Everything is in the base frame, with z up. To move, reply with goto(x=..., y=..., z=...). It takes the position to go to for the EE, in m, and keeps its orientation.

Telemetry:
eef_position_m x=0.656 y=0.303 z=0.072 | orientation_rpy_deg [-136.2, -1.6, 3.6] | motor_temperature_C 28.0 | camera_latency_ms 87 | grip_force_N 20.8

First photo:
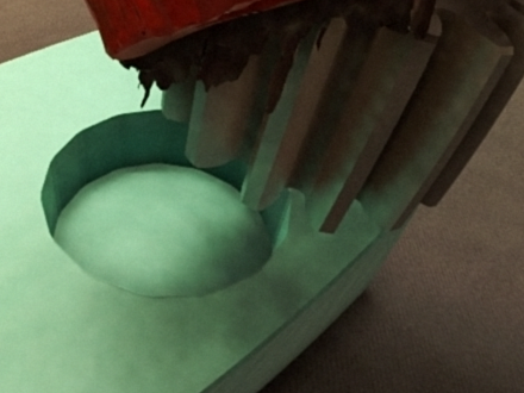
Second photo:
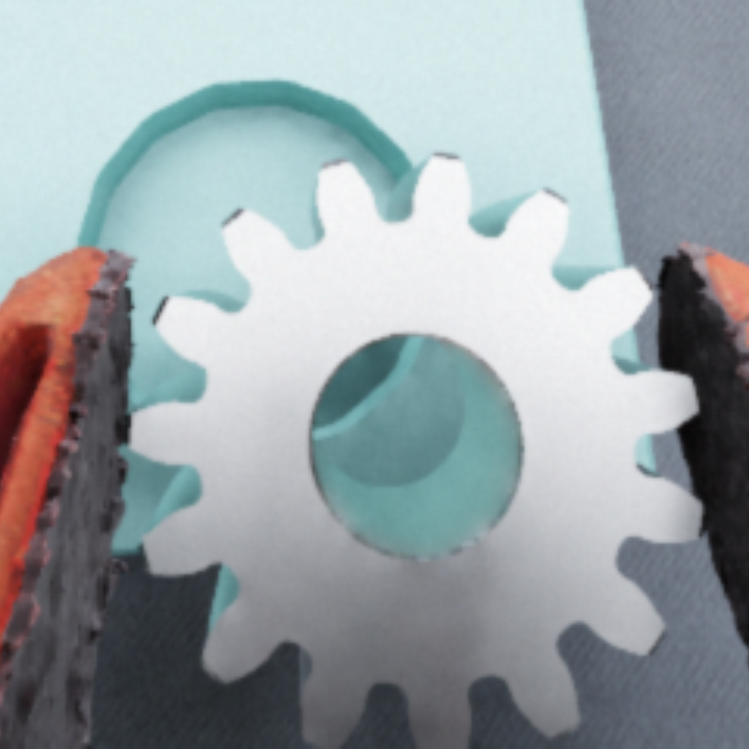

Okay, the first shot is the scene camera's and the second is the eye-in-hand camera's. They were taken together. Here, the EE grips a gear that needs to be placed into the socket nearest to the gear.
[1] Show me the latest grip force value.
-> 20.8 N
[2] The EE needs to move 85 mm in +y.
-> goto(x=0.656, y=0.388, z=0.072)
